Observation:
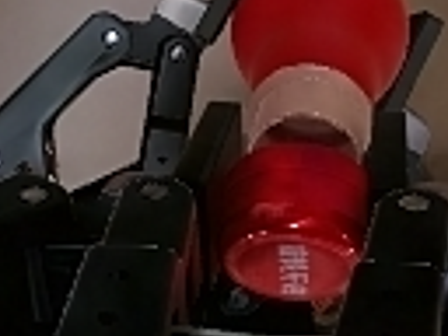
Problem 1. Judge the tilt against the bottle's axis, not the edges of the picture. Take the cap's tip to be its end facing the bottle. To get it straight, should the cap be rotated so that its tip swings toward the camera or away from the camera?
Away from the camera

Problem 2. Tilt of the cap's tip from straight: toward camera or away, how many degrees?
Toward, 21°
